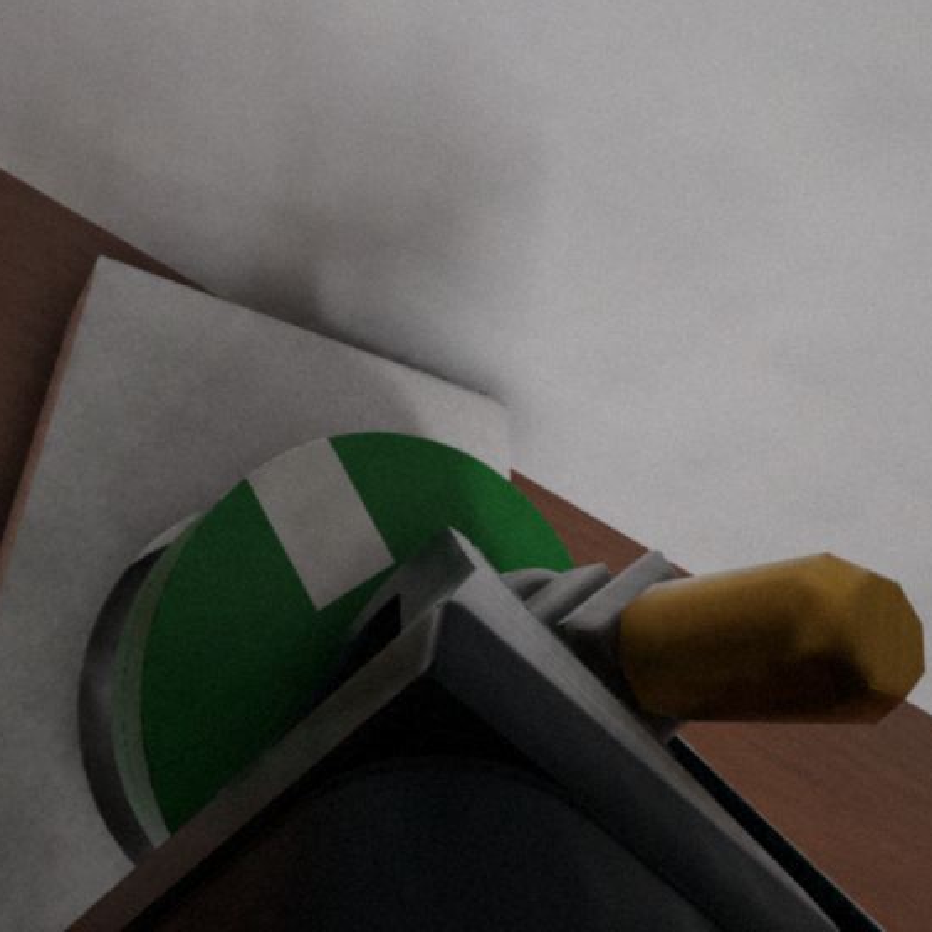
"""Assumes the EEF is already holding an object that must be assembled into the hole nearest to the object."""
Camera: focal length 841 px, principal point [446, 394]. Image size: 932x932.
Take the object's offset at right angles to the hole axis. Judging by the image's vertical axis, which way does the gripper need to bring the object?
Up
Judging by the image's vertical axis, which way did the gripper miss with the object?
Down
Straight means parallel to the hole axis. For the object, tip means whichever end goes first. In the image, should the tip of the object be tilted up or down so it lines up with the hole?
down
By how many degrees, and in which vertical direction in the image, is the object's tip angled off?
6° up
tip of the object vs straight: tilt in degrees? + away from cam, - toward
+9°
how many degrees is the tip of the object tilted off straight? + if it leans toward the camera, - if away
-9°
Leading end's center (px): [334, 678]
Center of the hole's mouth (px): [292, 688]
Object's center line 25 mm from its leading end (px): [395, 673]
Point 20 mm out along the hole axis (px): [341, 667]
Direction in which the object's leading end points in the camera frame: [-0.47, 0.31, 0.83]
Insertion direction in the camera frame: [-0.55, 0.42, 0.72]
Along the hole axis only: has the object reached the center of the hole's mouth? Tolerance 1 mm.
No
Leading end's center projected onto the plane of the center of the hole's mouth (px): [291, 694]
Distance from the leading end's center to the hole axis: 0.001 m
